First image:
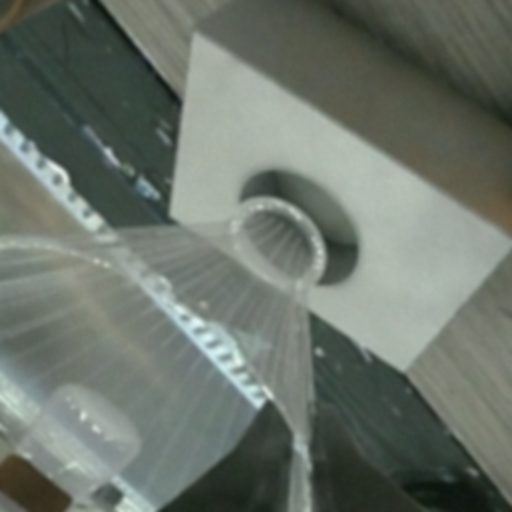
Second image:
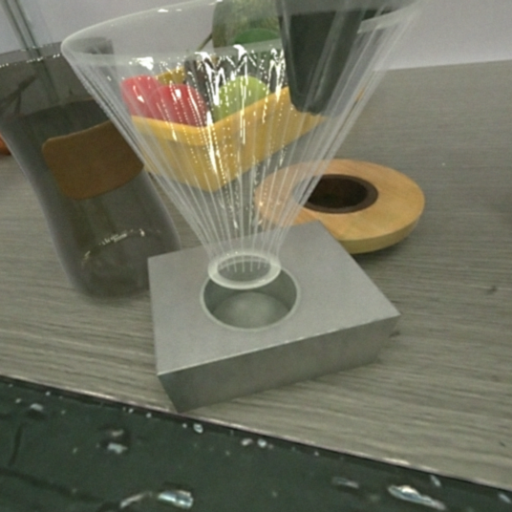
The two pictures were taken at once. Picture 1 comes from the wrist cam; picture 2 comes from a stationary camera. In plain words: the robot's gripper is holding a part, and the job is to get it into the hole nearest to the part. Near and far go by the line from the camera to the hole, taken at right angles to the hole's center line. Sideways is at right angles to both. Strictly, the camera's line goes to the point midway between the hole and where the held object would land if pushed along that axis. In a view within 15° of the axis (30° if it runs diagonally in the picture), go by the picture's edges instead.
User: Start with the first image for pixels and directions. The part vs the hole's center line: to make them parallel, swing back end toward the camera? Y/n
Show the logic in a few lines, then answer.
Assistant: Leading end at (277, 244)
50 mm back along its center line: (193, 343)
If it were straight, that would be at (180, 355)
The difference has a component of 14.5 px toward the camera
At about 1.68 px/mm, that's 14.5 / 1.68 = 8.6 mm
Its back end leans asin(8.6 / 50) = 10° that way, so its leading end points away from the camera
So: No

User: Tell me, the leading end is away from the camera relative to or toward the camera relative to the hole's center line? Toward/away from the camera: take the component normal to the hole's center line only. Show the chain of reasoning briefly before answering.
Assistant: The first image: leading end at (277, 244), hole at (297, 231)
The second image: leading end at (243, 269), hole at (249, 291)
Let g be the gap along the axis, d the offset away from the first image's camera, and s the offset to the right in the first image
s ≈ -1.9 mm
In the first image it looks 7.1 mm out along the axis: 0.76 g + 0.65 d = 7.1
In the second image it looks 10.3 mm out along the axis: 0.7 g - 0.72 d + 0.02 s = 10.3
Solving: g = 11.8 mm, d = -2.9 mm
So: Toward

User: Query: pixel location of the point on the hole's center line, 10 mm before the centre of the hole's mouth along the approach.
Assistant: (281, 249)

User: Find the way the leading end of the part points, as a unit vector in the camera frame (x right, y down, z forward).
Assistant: [0.39, -0.61, 0.69]

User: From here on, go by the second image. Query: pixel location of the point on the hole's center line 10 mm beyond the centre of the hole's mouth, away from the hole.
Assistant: (248, 276)

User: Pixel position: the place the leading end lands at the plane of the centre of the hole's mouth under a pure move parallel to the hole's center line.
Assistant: (244, 287)

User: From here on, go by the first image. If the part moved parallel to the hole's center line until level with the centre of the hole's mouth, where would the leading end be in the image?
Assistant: (296, 223)

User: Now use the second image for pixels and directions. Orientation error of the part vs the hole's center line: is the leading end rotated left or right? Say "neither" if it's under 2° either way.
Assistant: neither
